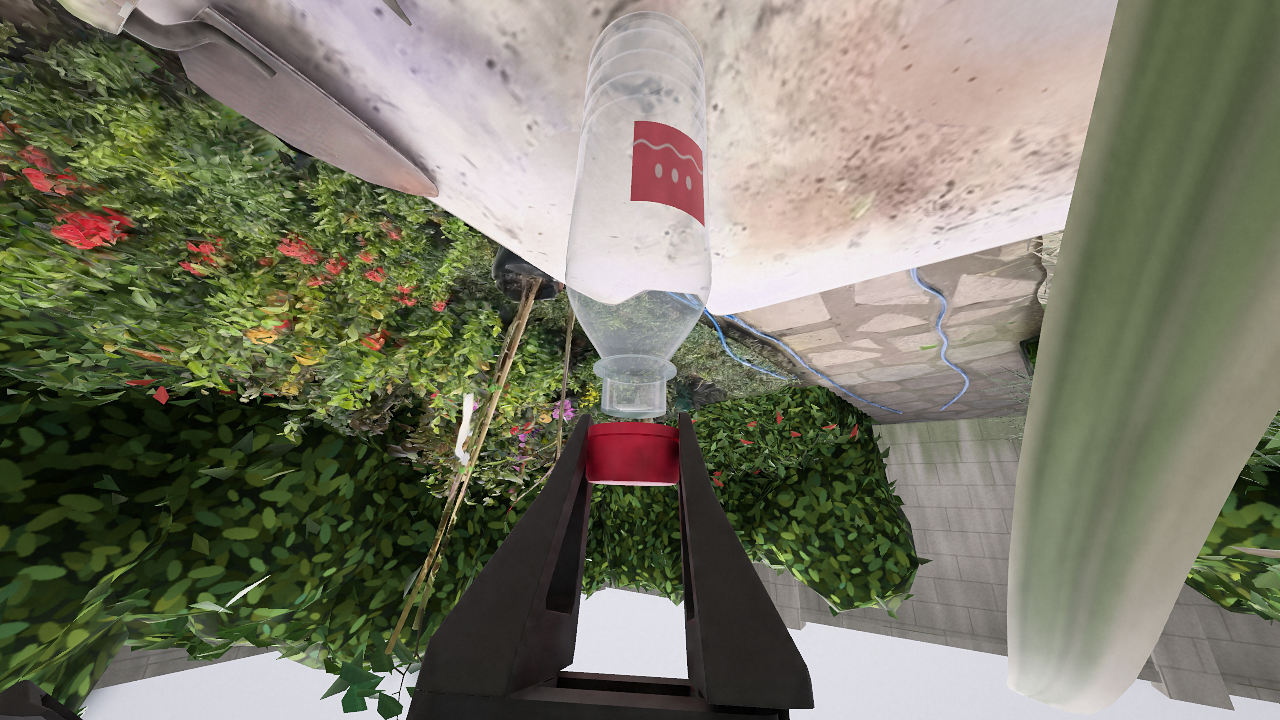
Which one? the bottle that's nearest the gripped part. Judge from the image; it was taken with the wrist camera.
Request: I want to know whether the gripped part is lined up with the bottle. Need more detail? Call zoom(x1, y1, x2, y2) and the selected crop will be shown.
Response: zoom(560, 350, 700, 490)
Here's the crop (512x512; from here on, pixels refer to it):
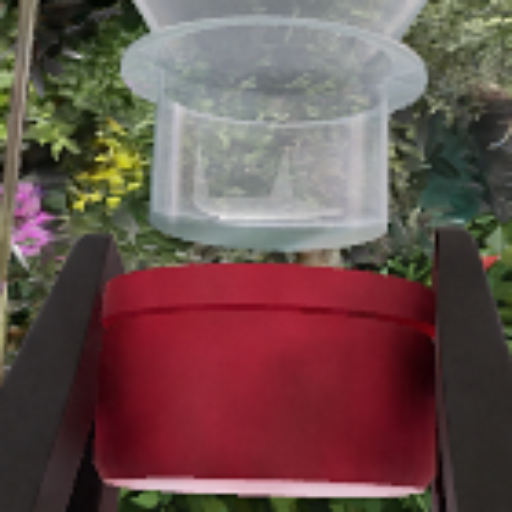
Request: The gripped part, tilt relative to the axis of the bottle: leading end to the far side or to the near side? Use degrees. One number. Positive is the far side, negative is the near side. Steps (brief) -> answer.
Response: If it were straight, the gripped part would be seen about 80° from end-on
It's seen about 81° from end-on
Its rear end leans 81 - 80 = 1° to the far side, so its leading end points to the near side
Answer: -1
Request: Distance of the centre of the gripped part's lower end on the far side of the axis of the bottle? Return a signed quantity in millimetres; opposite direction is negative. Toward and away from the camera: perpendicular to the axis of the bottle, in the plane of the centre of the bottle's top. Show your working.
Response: Leading end at (270, 293), bottle at (268, 225)
Gap along the axis ≈ 8.8 mm
Pushed straight on, it lands at (273, 204)
Its miss has a component of 21.4 px to the near side
Scale that way ≈ 2.29 px/mm
Offset = 21.4 / 2.29 = 9.3 mm
Answer: -9.3
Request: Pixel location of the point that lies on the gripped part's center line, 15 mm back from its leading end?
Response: (265, 456)
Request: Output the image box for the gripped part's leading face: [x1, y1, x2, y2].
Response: [104, 263, 435, 318]
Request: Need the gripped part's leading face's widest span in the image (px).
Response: 331 px
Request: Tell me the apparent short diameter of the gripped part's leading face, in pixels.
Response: 55 px
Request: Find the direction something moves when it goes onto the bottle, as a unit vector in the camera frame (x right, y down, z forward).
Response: [0.03, -0.94, 0.35]
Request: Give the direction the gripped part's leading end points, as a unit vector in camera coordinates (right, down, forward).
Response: [0.03, -0.94, 0.33]
